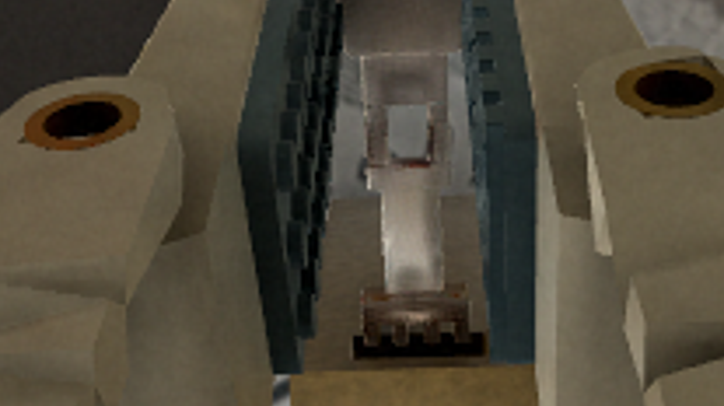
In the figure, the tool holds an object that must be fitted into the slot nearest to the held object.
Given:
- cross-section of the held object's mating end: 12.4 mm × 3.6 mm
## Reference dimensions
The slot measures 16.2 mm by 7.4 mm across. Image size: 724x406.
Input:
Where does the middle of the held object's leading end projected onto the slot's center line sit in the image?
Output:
(418, 338)
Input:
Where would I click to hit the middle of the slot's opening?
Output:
(418, 345)
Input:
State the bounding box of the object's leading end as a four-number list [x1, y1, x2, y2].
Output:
[364, 329, 470, 348]
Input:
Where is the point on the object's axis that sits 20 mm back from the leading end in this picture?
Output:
(409, 182)
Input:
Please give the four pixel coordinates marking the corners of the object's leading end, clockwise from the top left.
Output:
(365, 333), (468, 329), (470, 343), (364, 348)
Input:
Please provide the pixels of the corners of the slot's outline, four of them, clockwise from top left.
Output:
(351, 335), (484, 331), (488, 355), (348, 359)
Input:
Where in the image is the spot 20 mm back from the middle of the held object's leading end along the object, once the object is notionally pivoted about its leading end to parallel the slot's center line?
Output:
(411, 175)
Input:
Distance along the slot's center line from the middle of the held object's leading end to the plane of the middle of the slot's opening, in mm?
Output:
0.9 mm
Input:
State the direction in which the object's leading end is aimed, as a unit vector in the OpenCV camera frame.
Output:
[0.04, 0.90, 0.43]
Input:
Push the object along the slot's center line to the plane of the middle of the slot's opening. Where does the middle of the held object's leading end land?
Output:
(417, 345)
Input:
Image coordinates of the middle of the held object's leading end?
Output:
(417, 338)
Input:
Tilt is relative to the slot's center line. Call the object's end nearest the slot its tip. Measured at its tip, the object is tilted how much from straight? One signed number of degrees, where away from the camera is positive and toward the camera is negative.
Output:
+7°
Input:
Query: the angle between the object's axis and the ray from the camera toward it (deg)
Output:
60
